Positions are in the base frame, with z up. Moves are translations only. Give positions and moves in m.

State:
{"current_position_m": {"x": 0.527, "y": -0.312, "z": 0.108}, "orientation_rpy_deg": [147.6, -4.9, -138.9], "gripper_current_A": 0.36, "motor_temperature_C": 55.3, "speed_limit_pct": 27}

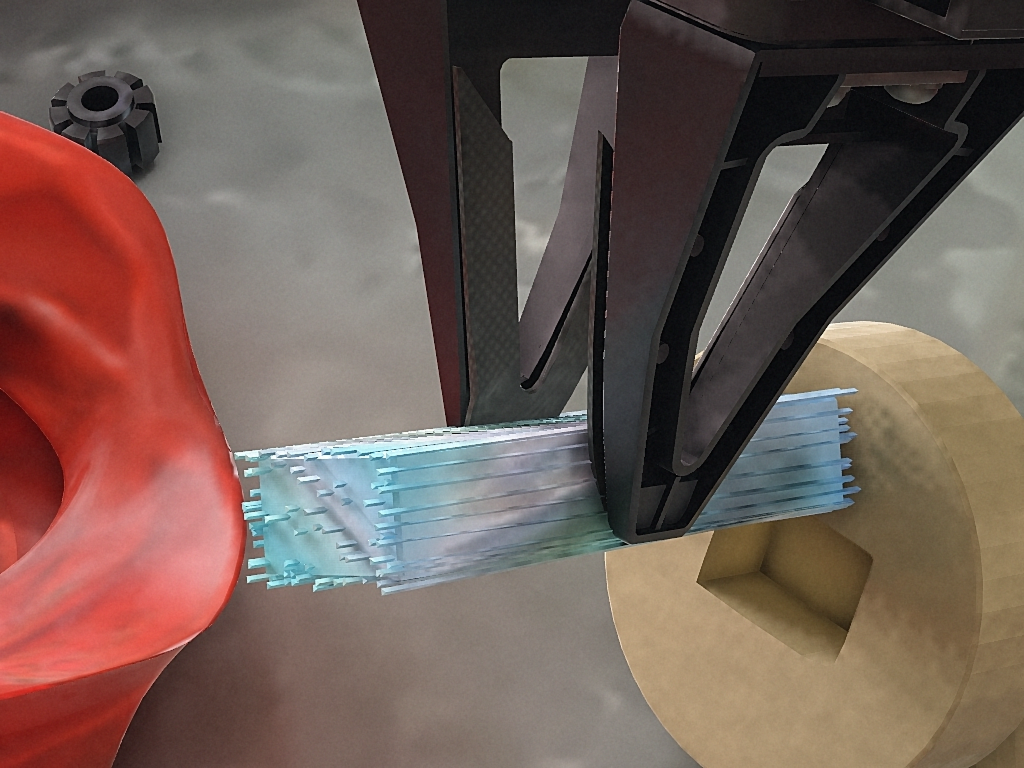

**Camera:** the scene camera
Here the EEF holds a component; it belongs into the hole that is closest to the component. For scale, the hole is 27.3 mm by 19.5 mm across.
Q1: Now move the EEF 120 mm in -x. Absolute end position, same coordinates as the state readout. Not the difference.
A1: {"x": 0.407, "y": -0.312, "z": 0.108}
